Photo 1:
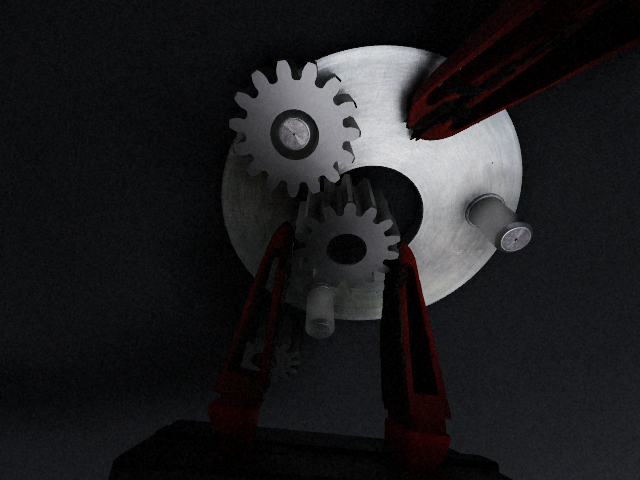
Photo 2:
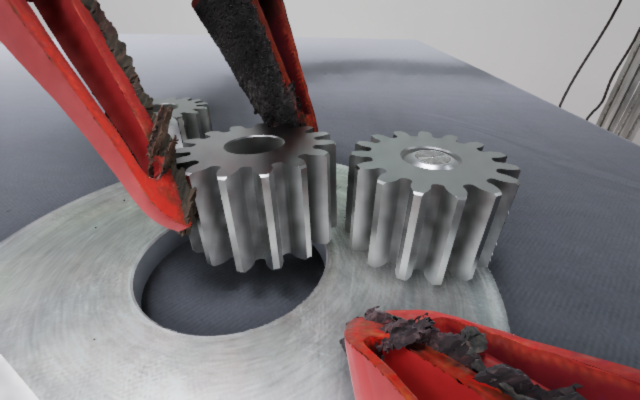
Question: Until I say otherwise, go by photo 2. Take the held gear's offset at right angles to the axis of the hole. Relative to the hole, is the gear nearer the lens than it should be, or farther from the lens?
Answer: Farther

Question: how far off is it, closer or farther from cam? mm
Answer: farther, 7.4 mm

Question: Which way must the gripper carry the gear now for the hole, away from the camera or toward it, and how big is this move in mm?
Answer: Toward the camera, 7.4 mm.

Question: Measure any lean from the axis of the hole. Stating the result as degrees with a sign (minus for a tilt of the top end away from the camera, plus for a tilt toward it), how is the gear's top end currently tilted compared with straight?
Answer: -3°

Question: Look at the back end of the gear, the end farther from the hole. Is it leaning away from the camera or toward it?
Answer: Away

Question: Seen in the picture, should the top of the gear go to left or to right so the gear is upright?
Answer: right

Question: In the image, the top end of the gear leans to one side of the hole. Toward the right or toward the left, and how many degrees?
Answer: Toward the left, 2°

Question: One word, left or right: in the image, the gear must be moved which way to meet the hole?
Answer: left

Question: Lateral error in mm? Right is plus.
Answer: 9.6 mm
